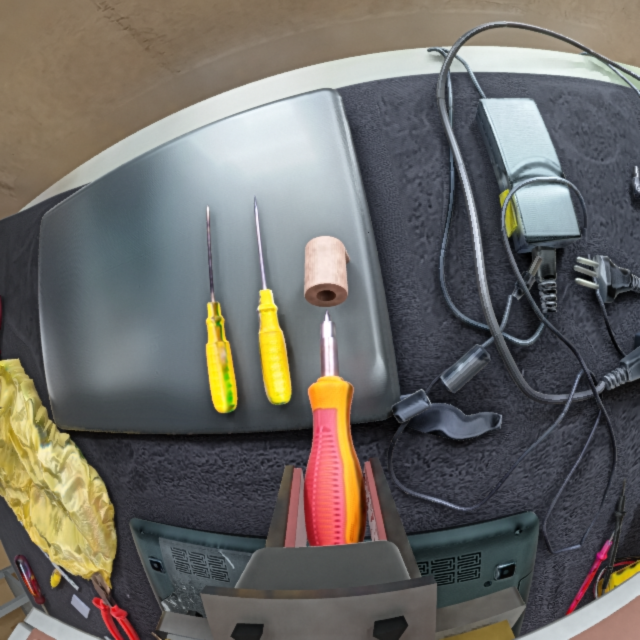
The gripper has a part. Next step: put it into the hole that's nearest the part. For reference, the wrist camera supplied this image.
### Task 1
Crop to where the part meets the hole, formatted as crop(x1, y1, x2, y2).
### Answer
crop(300, 260, 400, 360)
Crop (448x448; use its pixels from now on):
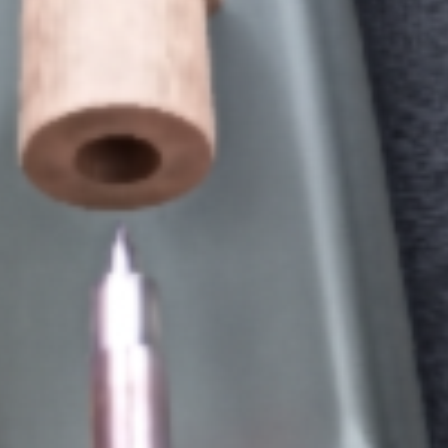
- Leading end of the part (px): (121, 223)
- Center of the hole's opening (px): (117, 160)
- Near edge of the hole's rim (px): (116, 134)
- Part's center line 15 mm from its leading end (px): (127, 350)
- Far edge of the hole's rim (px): (118, 184)
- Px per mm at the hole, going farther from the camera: 5.2
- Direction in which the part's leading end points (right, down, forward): [-0.03, -0.88, 0.48]
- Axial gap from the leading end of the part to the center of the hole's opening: 5.5 mm
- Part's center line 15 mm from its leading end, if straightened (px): (124, 349)
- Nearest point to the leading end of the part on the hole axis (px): (118, 204)
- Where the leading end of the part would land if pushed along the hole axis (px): (119, 179)

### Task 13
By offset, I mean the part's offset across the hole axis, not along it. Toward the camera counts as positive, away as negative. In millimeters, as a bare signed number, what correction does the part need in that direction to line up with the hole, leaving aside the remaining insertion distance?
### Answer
3.8
